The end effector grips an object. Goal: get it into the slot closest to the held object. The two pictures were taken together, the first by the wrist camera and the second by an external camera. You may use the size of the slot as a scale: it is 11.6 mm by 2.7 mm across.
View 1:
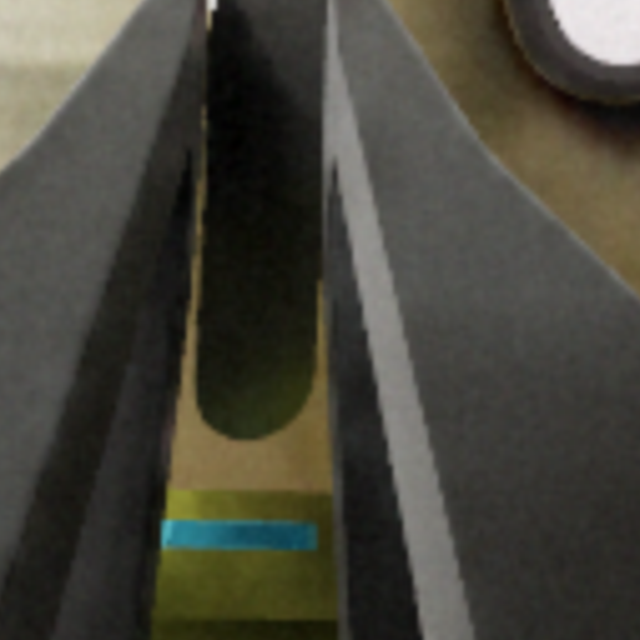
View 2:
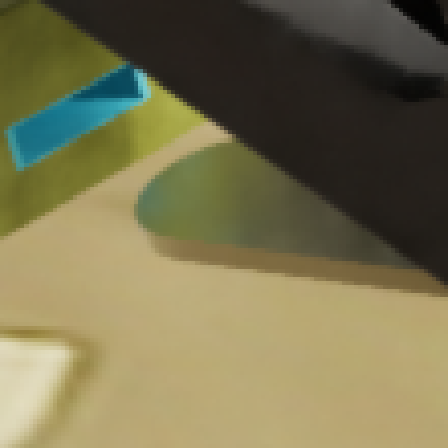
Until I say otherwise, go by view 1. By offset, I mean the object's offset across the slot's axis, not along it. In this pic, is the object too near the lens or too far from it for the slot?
Too far
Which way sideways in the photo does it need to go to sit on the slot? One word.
left
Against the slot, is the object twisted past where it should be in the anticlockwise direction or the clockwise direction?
anticlockwise
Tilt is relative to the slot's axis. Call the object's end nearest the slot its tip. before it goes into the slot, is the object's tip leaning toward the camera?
yes
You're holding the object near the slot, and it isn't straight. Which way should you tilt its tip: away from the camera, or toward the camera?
away
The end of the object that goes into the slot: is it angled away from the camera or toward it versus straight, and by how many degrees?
Toward the camera, 4°
